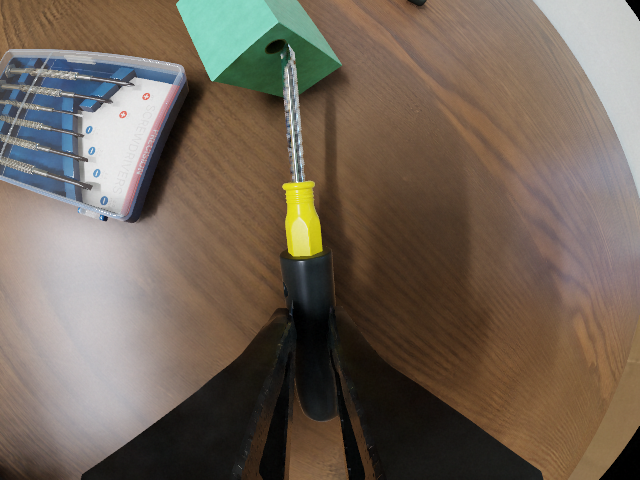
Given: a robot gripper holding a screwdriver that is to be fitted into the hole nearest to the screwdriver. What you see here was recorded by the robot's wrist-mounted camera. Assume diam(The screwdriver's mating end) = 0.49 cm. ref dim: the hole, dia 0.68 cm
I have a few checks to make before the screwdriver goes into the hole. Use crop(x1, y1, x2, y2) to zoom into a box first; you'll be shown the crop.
crop(230, 20, 370, 160)
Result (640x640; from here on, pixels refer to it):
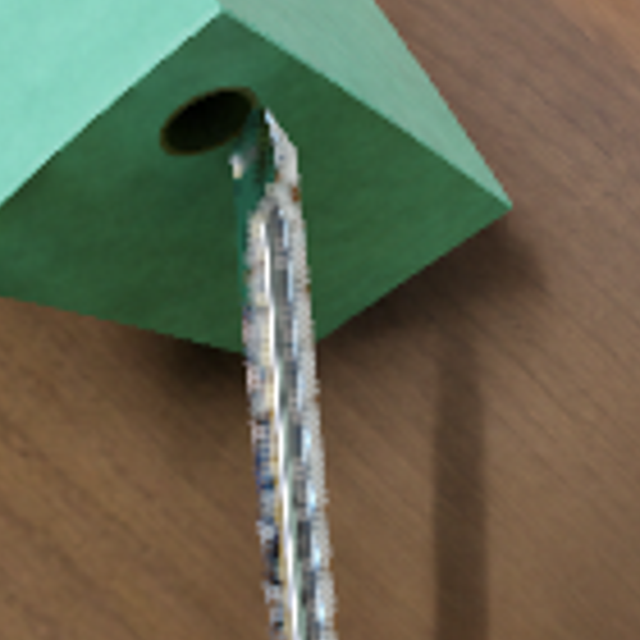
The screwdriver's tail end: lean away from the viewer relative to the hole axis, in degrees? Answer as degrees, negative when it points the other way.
6
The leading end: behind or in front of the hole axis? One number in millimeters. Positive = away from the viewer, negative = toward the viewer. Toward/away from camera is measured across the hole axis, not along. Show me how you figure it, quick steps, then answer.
Leading end at (260, 108), hole at (208, 121)
Gap along the axis ≈ 0.6 mm
Pushed straight in, it lands at (257, 103)
Its miss has a component of 7.6 px away from the viewer
Scale that way ≈ 7.13 px/mm
Offset = 7.6 / 7.13 = 1.1 mm
So: 1.1
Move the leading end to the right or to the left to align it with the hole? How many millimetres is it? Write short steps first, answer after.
Leading end at (260, 108), hole at (208, 121)
Gap along the axis ≈ 0.6 mm
Pushed straight in, it lands at (257, 103)
Its miss has a component of 50.7 px to the right
Scale that way ≈ 13.85 px/mm
Offset = 50.7 / 13.85 = 3.7 mm
So: left, 3.7 mm
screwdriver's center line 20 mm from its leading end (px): (280, 359)
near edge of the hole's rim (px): (194, 100)
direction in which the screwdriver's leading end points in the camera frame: [-0.09, -0.97, -0.24]
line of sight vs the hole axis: 57°
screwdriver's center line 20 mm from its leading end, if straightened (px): (386, 315)
